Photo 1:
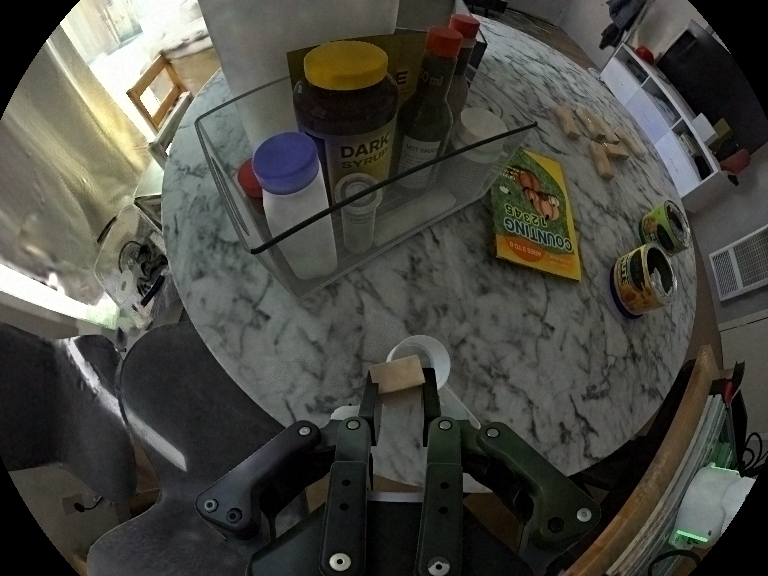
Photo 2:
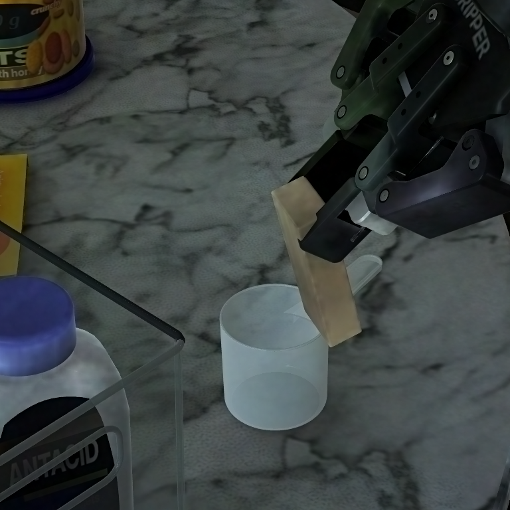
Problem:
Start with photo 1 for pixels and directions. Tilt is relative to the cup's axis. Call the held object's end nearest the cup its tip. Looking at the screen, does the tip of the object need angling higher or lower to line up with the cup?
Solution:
Higher
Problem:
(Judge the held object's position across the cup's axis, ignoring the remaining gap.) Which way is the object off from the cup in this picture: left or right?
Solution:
left
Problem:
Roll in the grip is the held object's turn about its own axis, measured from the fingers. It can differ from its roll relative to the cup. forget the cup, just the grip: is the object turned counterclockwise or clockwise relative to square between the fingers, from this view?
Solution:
counterclockwise
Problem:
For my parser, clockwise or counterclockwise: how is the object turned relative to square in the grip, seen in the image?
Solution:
counterclockwise
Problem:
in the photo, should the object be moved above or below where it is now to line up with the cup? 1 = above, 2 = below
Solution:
1
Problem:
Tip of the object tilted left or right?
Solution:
Right
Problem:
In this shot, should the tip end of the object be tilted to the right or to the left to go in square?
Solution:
It should be tilted to the left.
